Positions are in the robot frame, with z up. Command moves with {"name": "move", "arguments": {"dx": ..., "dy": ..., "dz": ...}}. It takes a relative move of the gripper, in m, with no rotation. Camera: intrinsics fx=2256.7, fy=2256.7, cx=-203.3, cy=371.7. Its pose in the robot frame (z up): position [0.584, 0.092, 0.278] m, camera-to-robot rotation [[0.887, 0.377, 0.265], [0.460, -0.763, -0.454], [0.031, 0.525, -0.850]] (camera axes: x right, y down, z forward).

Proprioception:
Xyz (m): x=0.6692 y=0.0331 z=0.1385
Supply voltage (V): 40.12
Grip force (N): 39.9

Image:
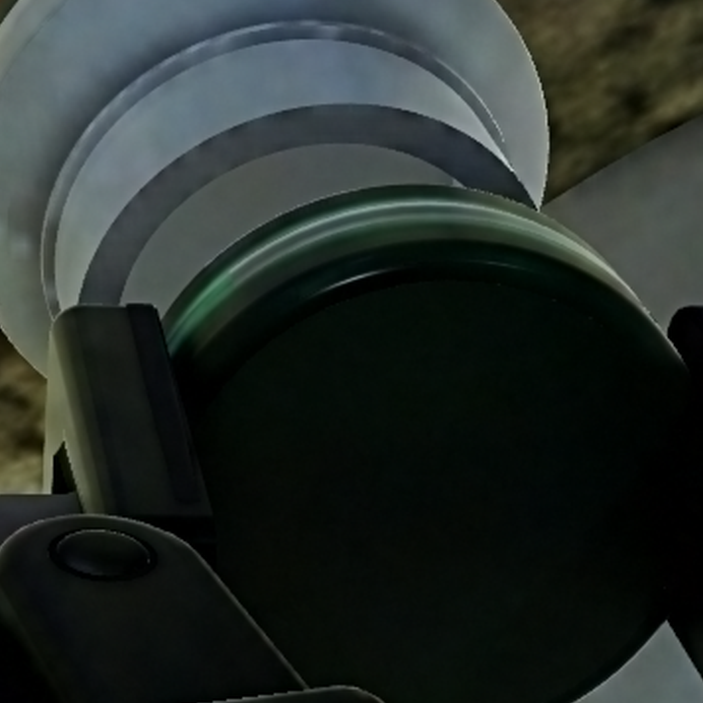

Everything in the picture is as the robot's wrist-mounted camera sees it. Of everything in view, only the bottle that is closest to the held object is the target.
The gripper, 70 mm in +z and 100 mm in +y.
{"name": "move", "arguments": {"dx": 0.0000, "dy": 0.1000, "dz": 0.0700}}
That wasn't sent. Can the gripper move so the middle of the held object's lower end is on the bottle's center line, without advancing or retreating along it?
{"name": "move", "arguments": {"dx": -0.0045, "dy": 0.0010, "dz": 0.0000}}
